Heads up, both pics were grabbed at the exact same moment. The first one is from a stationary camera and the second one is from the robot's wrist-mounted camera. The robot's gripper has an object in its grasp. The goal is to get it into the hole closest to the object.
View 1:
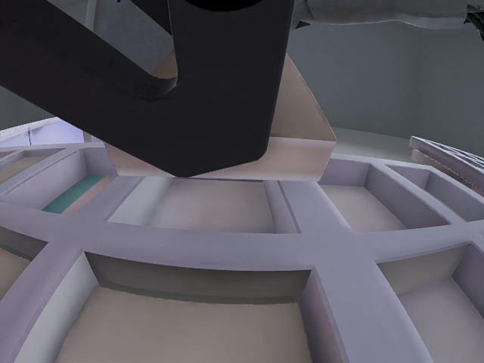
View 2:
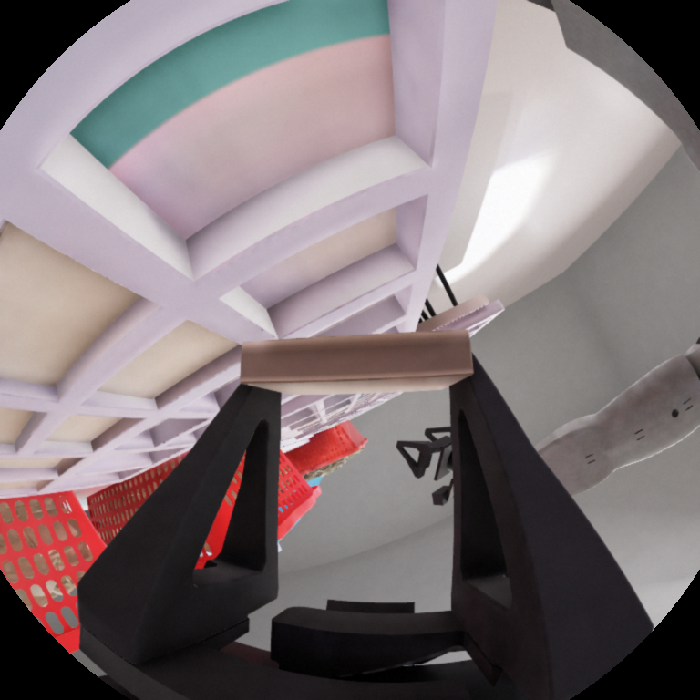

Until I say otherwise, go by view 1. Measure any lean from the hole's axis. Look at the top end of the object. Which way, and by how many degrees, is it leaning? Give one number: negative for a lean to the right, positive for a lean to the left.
+3°

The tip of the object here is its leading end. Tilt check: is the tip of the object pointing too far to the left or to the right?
right

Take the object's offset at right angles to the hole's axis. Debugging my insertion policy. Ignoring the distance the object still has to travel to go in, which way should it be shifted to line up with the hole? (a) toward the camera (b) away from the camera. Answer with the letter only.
b

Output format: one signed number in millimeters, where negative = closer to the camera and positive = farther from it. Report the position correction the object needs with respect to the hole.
5

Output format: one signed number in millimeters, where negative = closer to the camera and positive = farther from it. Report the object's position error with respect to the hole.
-5

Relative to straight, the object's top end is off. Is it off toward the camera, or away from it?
toward

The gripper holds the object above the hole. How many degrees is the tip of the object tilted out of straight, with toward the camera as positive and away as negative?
-25°

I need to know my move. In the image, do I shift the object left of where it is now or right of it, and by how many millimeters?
Left of it, 3 mm
